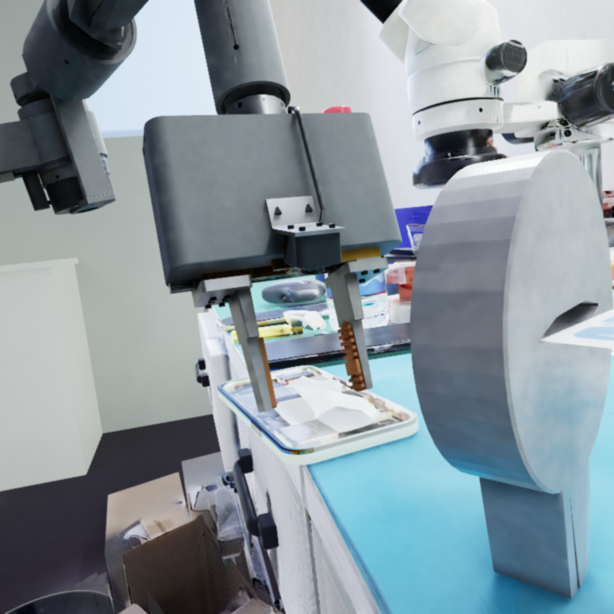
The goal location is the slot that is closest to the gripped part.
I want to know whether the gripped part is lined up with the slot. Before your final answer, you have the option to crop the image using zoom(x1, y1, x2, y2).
zoom(414, 240, 614, 440)
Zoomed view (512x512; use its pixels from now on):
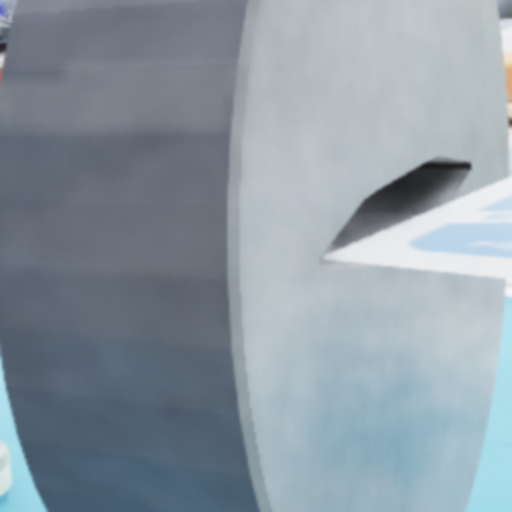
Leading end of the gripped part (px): (440, 207)
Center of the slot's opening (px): (405, 208)
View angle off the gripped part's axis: 68°
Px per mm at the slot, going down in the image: 10.0
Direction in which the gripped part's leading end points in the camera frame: [-0.64, -0.06, 0.76]
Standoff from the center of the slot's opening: 6.0 mm
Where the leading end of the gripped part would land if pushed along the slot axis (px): (371, 205)

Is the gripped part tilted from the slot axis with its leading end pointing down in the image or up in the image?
Up

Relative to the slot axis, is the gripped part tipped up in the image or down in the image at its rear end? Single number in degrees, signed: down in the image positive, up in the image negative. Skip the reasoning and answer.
+3

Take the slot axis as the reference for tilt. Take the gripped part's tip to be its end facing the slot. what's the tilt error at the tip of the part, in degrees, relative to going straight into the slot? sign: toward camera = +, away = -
-8°

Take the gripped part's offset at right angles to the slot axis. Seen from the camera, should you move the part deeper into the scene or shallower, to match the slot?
Deeper

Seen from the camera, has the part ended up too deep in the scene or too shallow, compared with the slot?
Too shallow
